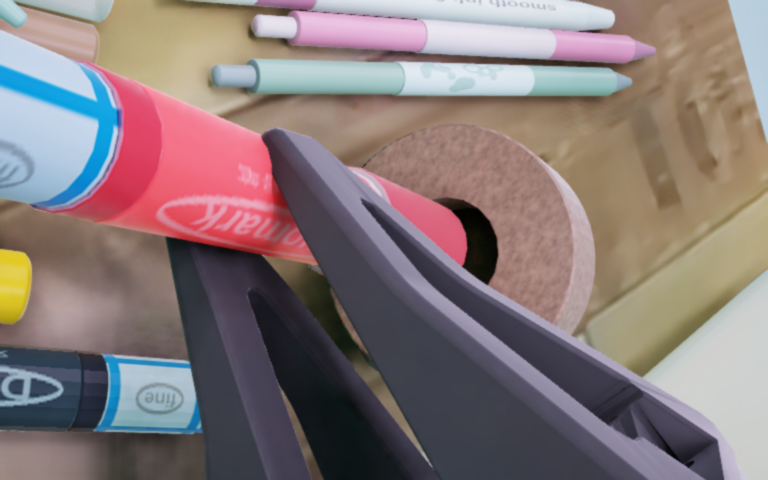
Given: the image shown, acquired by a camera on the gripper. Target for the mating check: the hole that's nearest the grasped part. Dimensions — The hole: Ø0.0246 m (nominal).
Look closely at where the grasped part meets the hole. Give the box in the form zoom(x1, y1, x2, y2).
zoom(290, 90, 540, 340)
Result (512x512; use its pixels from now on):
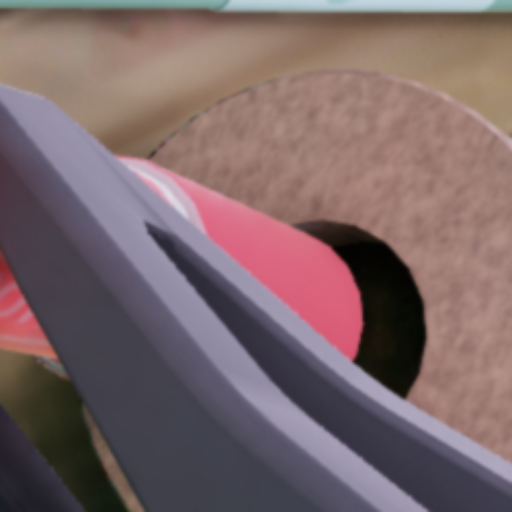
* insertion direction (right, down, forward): [0.40, 0.12, 0.91]
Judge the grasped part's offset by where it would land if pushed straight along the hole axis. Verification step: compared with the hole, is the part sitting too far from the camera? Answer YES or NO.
YES
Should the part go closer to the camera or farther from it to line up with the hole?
Closer
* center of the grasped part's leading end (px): [276, 322]
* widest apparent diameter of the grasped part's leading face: 185 px
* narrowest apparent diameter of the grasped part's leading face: 172 px
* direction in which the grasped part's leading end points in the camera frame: [0.38, 0.11, 0.92]
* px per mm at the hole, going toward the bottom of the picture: 9.3
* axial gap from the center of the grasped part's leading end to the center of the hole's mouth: 2 mm
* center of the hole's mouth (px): [314, 334]
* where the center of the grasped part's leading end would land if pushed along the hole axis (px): [283, 324]
